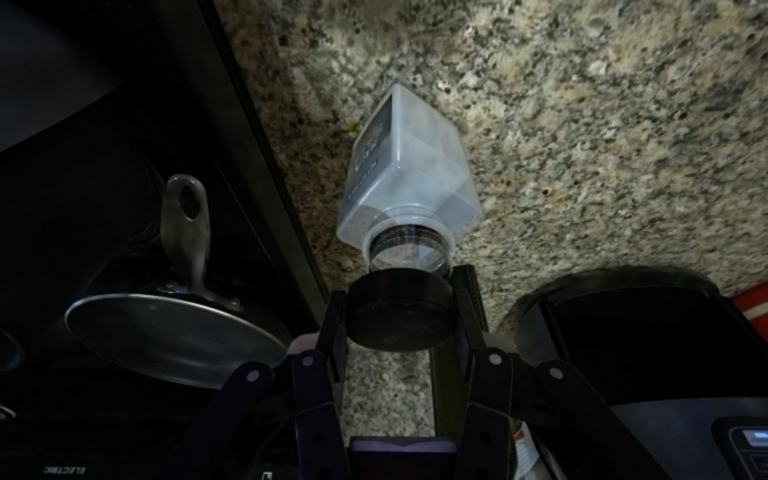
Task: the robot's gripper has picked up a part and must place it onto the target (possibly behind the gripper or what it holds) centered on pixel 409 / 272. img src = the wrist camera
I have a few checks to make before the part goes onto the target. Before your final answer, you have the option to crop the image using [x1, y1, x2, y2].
[310, 210, 480, 380]
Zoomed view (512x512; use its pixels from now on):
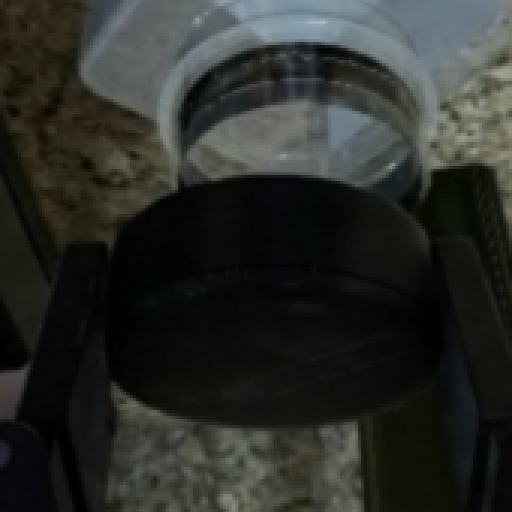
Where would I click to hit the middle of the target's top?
(299, 187)
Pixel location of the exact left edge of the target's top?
(169, 188)
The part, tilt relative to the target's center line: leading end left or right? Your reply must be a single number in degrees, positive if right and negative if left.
-0.6
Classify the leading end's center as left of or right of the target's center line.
Left
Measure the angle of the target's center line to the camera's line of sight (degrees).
51.9
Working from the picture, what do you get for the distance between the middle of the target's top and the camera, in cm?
17.1 cm
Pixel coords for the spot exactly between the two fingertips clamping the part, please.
(269, 270)
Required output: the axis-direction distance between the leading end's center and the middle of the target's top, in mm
17.5
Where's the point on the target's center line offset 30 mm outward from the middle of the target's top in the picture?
(304, 331)
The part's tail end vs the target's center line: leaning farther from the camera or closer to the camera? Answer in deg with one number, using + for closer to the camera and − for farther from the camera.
-3.4
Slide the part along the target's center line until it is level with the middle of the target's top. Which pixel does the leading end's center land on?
(269, 183)
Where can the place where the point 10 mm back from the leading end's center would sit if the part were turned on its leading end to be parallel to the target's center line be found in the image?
(270, 314)
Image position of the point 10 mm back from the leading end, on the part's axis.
(271, 316)
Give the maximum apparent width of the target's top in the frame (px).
262
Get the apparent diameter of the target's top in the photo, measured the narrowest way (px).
163
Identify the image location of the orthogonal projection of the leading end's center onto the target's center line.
(301, 266)
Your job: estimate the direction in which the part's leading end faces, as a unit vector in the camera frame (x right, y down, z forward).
[0.02, -0.76, 0.65]
